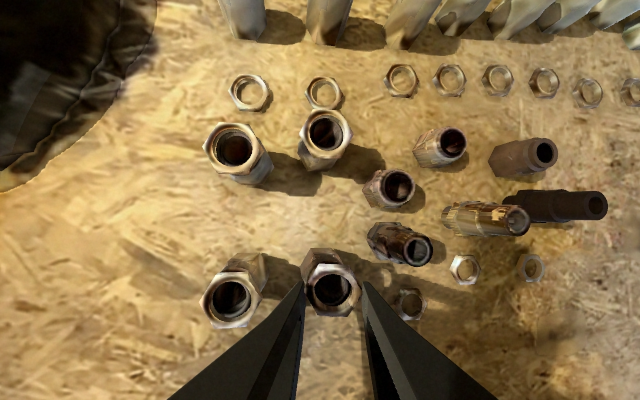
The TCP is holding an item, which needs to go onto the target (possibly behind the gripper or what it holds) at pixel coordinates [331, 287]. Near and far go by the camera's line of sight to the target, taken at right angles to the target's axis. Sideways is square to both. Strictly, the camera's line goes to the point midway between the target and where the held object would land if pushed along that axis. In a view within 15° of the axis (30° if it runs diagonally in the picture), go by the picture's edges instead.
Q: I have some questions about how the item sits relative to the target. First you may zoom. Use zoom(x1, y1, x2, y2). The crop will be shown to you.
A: zoom(290, 240, 390, 340)
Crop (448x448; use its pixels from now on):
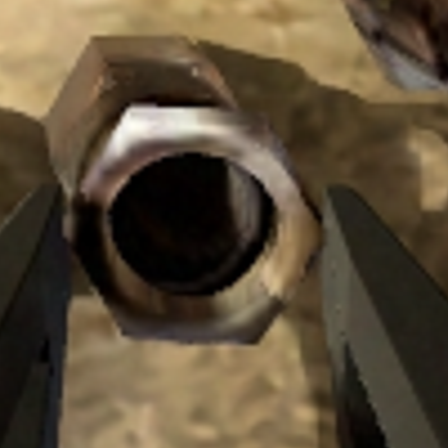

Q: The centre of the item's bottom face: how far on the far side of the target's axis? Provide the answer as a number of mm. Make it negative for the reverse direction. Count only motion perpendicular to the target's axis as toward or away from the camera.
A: -1.6

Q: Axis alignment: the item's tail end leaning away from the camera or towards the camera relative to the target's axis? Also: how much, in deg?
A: away, 3°

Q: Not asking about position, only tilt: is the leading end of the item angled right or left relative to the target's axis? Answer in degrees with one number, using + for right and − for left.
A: +14

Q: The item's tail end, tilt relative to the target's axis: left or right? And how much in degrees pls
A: left, 14°

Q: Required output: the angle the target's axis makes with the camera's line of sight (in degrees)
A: 22°

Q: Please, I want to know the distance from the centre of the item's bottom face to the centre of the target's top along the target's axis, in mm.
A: 6.3 mm

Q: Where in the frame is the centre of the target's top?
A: [186, 211]

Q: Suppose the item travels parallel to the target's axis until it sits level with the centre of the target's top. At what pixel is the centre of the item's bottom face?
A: [183, 197]
